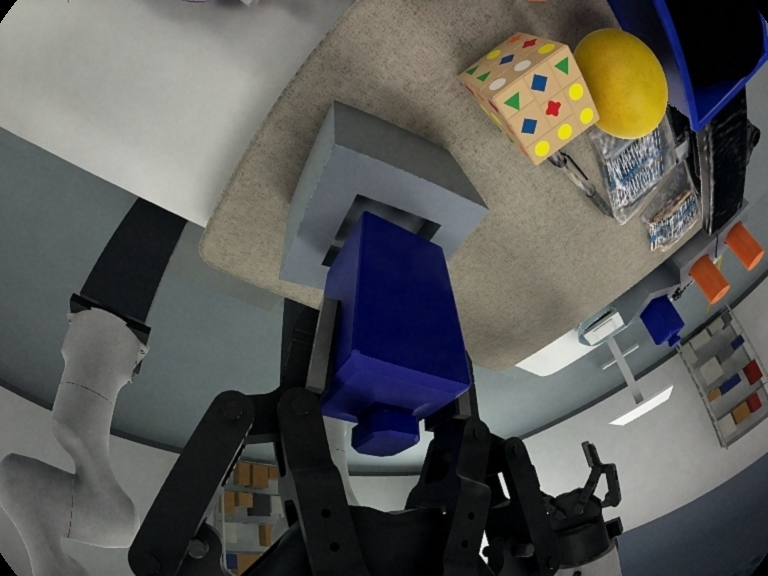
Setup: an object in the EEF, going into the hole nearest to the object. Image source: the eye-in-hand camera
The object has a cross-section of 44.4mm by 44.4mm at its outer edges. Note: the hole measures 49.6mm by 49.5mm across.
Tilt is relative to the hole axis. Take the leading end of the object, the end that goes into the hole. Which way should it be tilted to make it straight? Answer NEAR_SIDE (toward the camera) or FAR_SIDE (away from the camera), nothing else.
NEAR_SIDE
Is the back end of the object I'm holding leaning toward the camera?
Yes.
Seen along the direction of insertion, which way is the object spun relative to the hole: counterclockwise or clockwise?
It's spun clockwise.
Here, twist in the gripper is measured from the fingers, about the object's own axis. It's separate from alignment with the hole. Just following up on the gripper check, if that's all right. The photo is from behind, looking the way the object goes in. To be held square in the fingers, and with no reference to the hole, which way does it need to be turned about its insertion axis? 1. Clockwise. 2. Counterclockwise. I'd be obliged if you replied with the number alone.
2
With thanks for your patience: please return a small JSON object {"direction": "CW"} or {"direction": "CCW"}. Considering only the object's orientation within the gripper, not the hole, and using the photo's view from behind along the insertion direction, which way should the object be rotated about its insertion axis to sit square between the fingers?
{"direction": "CCW"}
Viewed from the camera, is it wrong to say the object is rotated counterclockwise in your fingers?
Yes
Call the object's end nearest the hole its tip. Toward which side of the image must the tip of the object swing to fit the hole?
Left
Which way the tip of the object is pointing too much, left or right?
It points too much to the right.
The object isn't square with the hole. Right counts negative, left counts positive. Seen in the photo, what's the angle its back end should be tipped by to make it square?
-7°
